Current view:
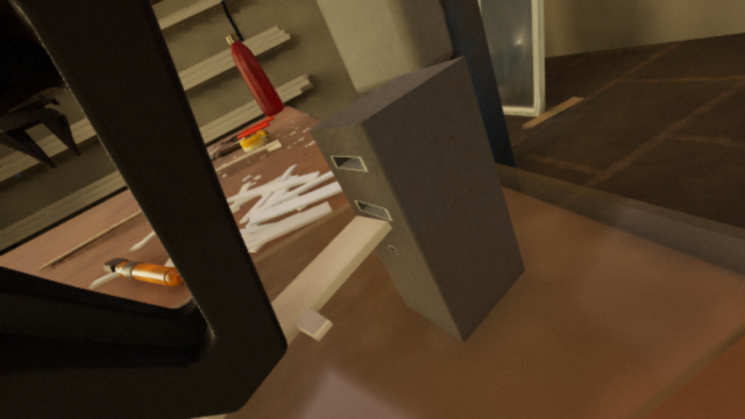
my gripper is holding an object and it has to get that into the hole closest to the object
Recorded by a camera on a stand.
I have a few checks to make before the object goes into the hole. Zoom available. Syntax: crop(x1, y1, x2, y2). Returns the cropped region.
crop(220, 190, 420, 390)
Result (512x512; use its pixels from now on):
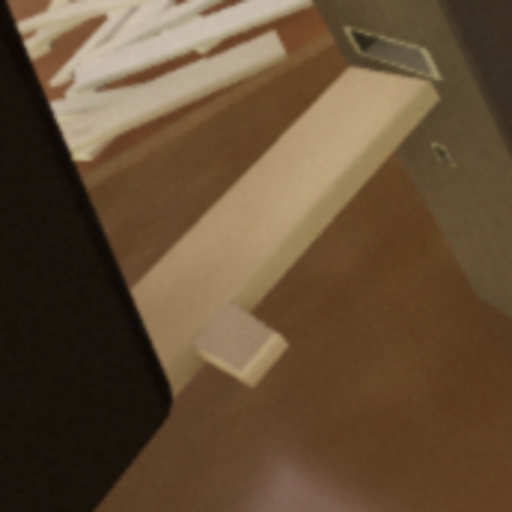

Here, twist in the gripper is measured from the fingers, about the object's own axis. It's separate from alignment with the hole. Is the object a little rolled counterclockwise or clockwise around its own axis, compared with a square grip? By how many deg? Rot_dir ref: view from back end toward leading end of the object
1° counterclockwise

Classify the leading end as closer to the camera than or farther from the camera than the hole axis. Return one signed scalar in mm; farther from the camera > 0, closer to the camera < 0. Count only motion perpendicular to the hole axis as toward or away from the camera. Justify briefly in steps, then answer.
Leading end at (393, 80), hole at (389, 51)
Gap along the axis ≈ 1.2 mm
Pushed straight in, it lands at (401, 73)
Its miss has a component of 3.8 px farther from the camera
Scale that way ≈ 3.47 px/mm
Offset = 3.8 / 3.47 = 1.1 mm
Final answer: 1.1

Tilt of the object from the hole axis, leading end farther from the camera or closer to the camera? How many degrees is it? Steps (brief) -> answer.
If it were straight, the object would be seen about 70° from end-on
It's seen about 67° from end-on
Its back end leans 70 - 67 = 3° closer to the camera, so its leading end points farther from the camera
Final answer: 3° farther

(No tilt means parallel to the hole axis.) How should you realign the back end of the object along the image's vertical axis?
Tilt it up

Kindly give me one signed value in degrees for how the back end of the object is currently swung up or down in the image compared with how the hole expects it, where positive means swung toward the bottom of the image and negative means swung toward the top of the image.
+7°

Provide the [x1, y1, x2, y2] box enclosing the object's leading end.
[351, 63, 440, 98]

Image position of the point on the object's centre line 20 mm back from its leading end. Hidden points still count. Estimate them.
(260, 223)

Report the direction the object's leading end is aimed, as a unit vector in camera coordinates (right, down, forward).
[0.63, -0.66, 0.41]

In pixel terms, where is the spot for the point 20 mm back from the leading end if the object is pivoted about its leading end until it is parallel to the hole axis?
(241, 205)
